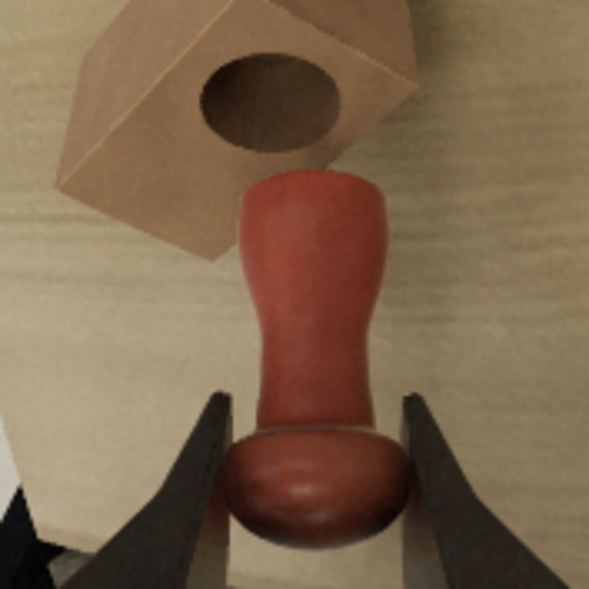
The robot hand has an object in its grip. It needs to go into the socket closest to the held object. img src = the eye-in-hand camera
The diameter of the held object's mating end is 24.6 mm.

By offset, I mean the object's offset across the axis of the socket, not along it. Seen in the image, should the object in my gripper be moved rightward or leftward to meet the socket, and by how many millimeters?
Leftward, 7.2 mm

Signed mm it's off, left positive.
-7.2 mm

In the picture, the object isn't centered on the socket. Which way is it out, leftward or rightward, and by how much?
Rightward, 7.2 mm

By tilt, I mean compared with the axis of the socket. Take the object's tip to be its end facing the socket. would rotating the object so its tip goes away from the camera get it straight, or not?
yes

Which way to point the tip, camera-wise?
Away from the camera.
